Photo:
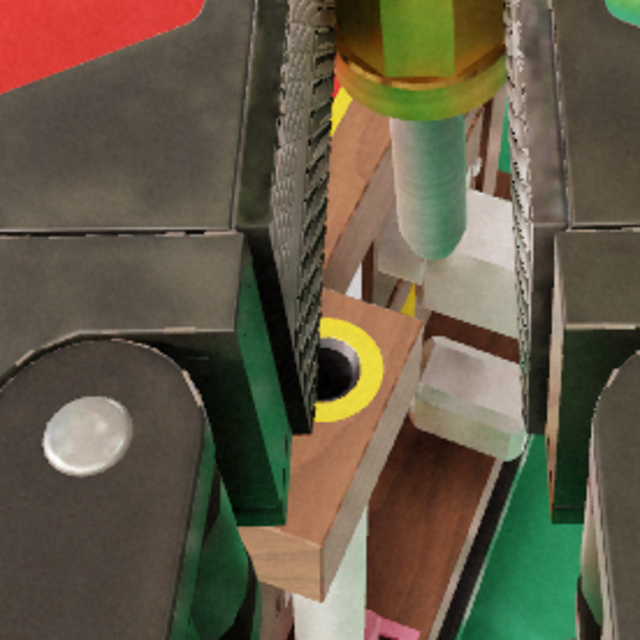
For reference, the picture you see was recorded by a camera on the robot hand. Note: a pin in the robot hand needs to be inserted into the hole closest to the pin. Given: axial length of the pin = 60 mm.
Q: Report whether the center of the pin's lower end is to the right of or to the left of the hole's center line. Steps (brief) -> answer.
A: Bottom at (434, 243), hole at (322, 368)
Gap along the axis ≈ 32.6 mm
Pushed straight in, it lands at (419, 426)
Its miss has a component of 98.1 px to the right
Scale that way ≈ 9.39 px/mm
Offset = 98.1 / 9.39 = 10.4 mm
Answer: Right
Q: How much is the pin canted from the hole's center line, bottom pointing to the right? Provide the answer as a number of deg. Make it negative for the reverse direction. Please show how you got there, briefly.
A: Bottom at (434, 243)
20 mm back along its center line: (425, 90)
If it were straight, that would be at (446, 92)
The difference has a component of 20.6 px to the left
At about 12.74 px/mm, that's 20.6 / 12.74 = 1.6 mm
Its tail end leans asin(1.6 / 20) = 5° that way, so its bottom points to the right
Answer: 5
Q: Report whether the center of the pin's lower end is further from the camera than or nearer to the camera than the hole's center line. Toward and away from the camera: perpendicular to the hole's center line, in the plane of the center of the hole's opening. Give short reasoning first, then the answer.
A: Bottom at (434, 243), hole at (322, 368)
Gap along the axis ≈ 32.6 mm
Pushed straight in, it lands at (419, 426)
Its miss has a component of 55.5 px nearer to the camera
Scale that way ≈ 8.2 px/mm
Offset = 55.5 / 8.2 = 6.8 mm
Answer: Nearer
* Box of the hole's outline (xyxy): [289, 340, 356, 398]
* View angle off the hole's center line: 31°
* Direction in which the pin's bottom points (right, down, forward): [0.01, 0.65, 0.76]
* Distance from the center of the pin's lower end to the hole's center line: 12.5 mm
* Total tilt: 5°
